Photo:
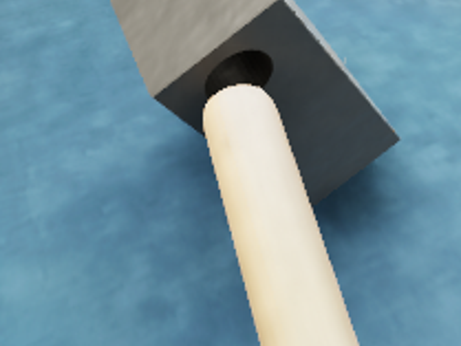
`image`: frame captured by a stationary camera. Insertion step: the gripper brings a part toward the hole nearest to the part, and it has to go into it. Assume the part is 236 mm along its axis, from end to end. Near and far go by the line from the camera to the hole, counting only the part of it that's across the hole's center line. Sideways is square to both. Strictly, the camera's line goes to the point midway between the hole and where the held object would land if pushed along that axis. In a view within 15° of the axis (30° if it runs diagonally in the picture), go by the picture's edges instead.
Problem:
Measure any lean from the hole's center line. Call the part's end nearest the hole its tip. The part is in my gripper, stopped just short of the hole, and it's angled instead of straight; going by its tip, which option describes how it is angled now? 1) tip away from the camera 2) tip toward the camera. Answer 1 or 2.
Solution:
2
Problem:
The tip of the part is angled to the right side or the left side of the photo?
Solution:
It is angled to the right side.
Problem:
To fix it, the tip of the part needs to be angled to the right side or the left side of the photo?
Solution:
It needs to be angled to the left side.
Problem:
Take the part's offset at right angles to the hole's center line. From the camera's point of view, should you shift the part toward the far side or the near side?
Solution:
The far side
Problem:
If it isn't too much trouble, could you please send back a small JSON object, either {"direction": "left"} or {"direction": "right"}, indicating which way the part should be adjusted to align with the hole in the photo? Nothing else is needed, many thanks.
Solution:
{"direction": "right"}
